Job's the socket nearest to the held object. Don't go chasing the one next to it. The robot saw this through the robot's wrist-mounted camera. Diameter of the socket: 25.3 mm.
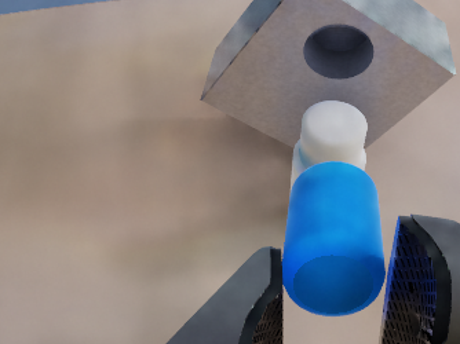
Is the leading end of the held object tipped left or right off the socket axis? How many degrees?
Left, 1°
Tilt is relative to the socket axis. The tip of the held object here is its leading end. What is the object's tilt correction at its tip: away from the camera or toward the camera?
The tip needs 21° toward the camera.
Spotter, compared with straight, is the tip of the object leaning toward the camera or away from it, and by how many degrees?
Away from the camera, 21°
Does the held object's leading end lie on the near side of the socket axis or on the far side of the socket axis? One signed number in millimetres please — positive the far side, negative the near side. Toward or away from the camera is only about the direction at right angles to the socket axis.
1.9
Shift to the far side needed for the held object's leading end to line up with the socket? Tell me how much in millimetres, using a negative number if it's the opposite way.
-1.9
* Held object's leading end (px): (334, 198)
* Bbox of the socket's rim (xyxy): [303, 24, 373, 79]
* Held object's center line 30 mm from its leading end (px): (333, 268)
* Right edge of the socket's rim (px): (373, 53)
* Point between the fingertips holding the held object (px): (334, 259)
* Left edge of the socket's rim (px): (303, 51)
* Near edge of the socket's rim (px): (339, 23)
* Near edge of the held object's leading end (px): (335, 160)
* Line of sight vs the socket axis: 39°
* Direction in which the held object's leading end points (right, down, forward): [0.03, -0.38, 0.93]
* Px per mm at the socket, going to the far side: 2.2
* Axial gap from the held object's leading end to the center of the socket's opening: 62.8 mm
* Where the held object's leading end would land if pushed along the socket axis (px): (338, 56)
